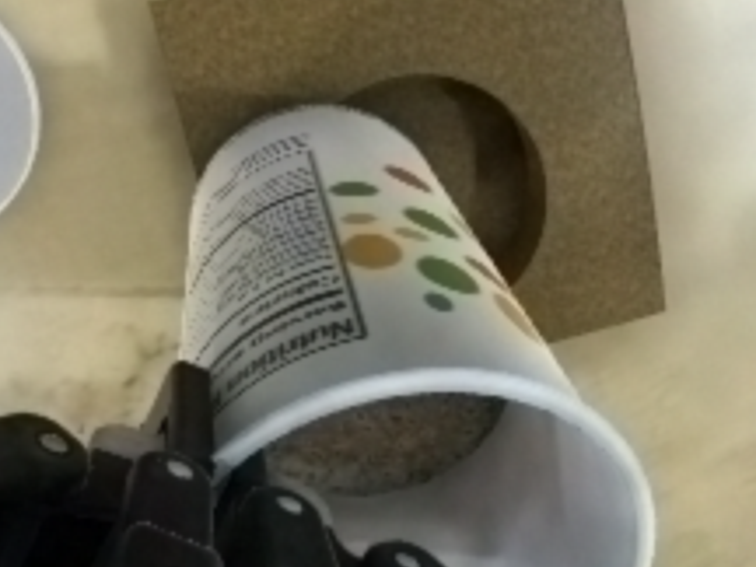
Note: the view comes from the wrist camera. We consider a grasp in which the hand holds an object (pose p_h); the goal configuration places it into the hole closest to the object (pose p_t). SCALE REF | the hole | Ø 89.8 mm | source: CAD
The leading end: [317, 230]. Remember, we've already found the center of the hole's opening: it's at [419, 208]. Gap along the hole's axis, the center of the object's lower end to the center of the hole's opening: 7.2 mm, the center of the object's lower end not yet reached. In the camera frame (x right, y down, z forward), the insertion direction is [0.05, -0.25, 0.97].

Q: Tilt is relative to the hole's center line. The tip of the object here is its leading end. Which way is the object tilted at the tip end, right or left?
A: Left

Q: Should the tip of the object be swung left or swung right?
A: It should be swung right.

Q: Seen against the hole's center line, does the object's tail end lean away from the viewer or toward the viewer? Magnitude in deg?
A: Away, 3°

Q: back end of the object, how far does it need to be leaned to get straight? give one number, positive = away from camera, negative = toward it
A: -3°
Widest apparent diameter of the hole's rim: 263 px
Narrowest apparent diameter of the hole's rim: 251 px
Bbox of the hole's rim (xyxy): [287, 74, 546, 331]
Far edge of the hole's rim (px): [448, 326]
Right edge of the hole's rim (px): [547, 171]
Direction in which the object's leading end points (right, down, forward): [-0.01, -0.28, 0.96]
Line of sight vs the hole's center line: 20°
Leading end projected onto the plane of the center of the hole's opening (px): [316, 223]
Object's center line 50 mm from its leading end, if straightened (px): [324, 290]
